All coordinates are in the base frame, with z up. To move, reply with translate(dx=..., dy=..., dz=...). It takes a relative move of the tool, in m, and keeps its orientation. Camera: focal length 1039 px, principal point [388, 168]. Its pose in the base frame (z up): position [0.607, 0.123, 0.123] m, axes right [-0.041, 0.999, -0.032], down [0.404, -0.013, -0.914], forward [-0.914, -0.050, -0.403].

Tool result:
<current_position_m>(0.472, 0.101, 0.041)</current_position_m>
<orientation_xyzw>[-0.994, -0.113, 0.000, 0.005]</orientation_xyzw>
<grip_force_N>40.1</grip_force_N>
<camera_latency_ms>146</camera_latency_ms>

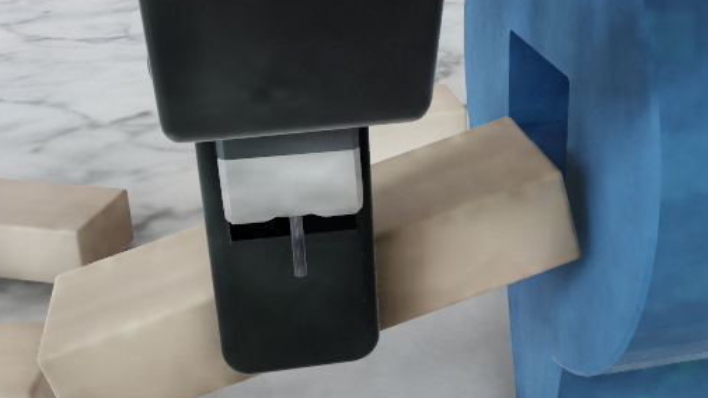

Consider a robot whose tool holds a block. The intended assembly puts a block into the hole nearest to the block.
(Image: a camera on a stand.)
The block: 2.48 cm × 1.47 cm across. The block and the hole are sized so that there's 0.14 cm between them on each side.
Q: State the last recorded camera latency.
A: 146 ms
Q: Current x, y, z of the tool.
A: (0.472, 0.101, 0.041)
